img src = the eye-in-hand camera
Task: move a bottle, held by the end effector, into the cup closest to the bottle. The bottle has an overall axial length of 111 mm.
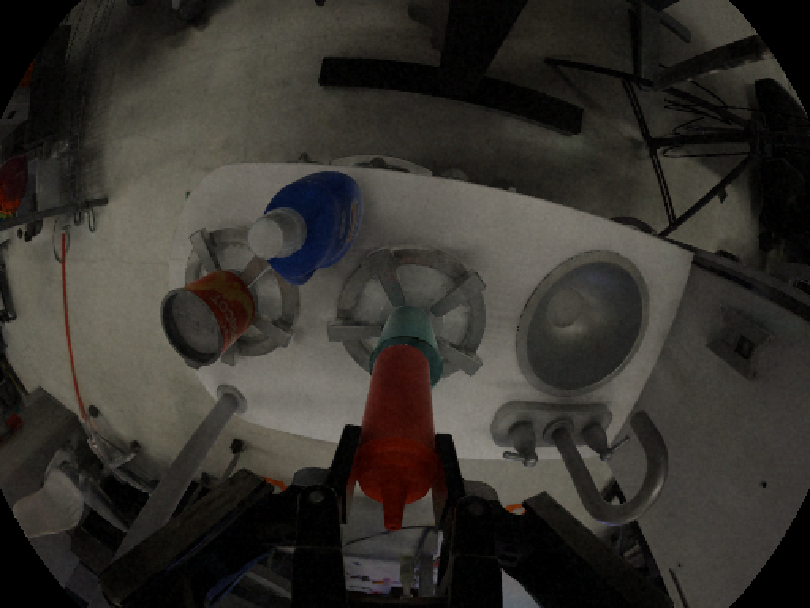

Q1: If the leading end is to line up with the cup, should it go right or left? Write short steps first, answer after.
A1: Leading end at [401, 368], cup at [405, 368]
Gap along the axis ≈ 8.5 mm
Pushed straight in, it lands at [402, 361]
Its miss has a component of 4.1 px left
Scale that way ≈ 1.52 px/mm
Offset = 4.1 / 1.52 = 2.7 mm
=> right
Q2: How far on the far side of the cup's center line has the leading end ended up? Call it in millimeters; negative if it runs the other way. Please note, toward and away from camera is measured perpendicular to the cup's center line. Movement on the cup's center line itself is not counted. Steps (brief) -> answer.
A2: Leading end at [401, 368], cup at [405, 368]
Gap along the axis ≈ 8.5 mm
Pushed straight in, it lands at [402, 361]
Its miss has a component of 6.9 px towards the camera
Scale that way ≈ 1.28 px/mm
Offset = 6.9 / 1.28 = 5.4 mm
=> -5.4
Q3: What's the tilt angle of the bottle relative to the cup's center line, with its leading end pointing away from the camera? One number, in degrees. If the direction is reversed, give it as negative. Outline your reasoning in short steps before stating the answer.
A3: If it were straight, the bottle would be seen about 33° from end-on
It's seen about 30° from end-on
Its tail end leans 33 - 30 = 3° towards the camera, so its leading end points away from the camera
=> 3
